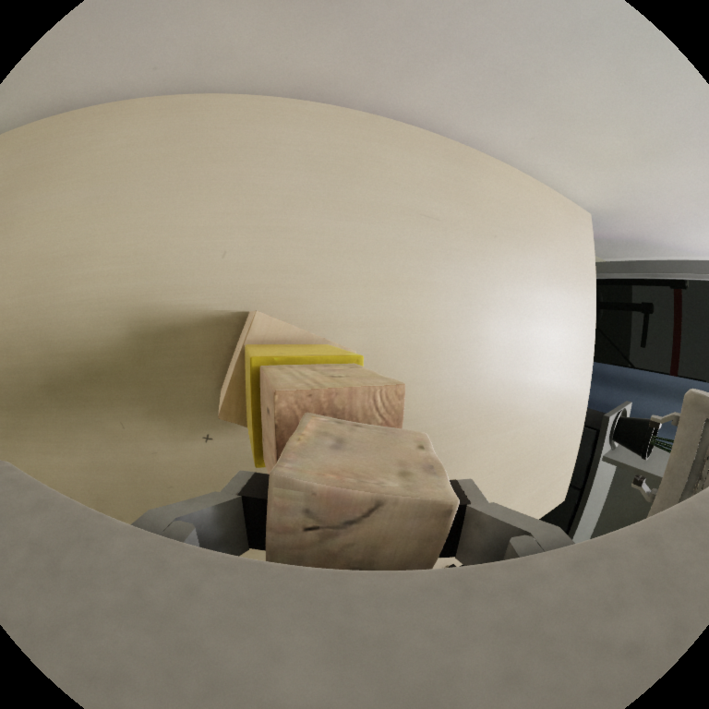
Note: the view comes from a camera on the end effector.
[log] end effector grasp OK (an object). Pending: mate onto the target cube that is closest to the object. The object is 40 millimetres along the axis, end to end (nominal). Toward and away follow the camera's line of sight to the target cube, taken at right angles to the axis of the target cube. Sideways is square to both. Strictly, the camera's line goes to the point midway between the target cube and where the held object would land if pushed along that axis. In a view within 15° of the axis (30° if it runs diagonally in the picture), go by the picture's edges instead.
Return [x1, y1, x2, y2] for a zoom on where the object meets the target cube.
[160, 310, 500, 650]
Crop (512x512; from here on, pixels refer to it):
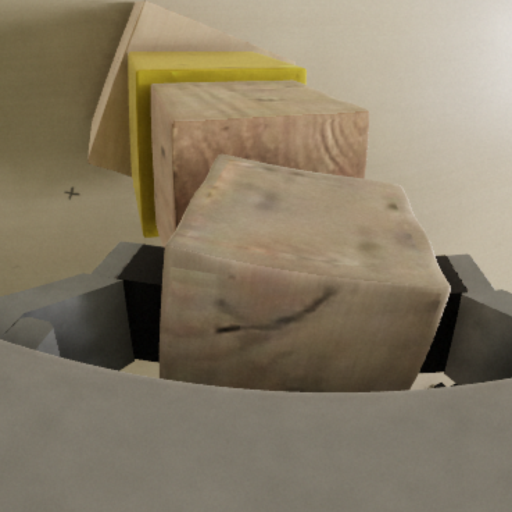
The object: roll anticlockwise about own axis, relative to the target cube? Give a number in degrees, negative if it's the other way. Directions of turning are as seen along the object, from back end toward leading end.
-8
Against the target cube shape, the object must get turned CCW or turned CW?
CCW
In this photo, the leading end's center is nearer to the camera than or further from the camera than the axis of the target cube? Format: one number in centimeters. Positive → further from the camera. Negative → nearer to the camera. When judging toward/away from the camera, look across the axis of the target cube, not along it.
0.32
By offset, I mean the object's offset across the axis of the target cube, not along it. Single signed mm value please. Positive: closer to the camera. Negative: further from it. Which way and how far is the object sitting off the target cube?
-3.2
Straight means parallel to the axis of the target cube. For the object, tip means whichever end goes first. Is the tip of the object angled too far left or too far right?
Too far right
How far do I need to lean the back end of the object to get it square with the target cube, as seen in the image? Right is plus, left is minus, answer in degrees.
20°
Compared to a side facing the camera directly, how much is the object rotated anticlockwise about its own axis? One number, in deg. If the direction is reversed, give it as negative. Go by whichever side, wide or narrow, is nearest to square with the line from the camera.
-7
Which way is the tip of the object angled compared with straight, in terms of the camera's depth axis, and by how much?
Away from the camera, 15°
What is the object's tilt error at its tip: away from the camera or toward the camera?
The tip is off by 15° away from the camera.
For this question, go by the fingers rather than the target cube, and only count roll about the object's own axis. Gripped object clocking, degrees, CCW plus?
-8°
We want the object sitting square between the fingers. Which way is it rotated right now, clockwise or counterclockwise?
Right now it's rotated clockwise, by 8°.
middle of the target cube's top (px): [276, 214]
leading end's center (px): [295, 249]
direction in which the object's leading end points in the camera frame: [0.03, -0.13, 0.99]
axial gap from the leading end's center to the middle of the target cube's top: 1.18 cm
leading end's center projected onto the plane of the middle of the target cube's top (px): [276, 227]
